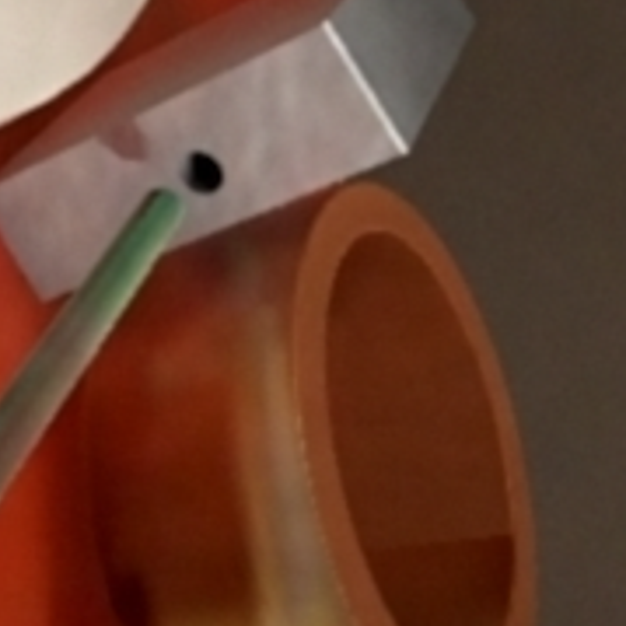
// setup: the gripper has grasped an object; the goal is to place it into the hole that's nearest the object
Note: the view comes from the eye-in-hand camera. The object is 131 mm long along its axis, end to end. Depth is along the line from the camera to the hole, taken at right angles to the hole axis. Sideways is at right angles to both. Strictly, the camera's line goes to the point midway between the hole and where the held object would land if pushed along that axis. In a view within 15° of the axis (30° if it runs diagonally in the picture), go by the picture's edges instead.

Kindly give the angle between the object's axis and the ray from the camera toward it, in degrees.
38°

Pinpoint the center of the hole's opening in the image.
(201,172)

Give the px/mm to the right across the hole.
6.4

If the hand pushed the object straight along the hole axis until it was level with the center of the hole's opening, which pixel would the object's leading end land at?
(181,184)

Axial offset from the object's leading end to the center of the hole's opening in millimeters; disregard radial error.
7 mm

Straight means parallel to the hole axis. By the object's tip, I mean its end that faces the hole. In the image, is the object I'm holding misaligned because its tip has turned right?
No

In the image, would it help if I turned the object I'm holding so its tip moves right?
Yes

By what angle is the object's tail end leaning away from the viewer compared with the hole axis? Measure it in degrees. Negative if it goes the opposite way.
1

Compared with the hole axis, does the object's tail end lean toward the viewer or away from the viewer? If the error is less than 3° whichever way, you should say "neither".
neither

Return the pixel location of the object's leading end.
(164,205)

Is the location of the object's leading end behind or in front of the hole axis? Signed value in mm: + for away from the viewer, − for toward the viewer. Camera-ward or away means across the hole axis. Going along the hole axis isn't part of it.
4

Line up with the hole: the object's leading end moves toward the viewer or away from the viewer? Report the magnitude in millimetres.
toward, 4 mm

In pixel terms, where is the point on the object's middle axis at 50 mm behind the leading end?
(22,413)
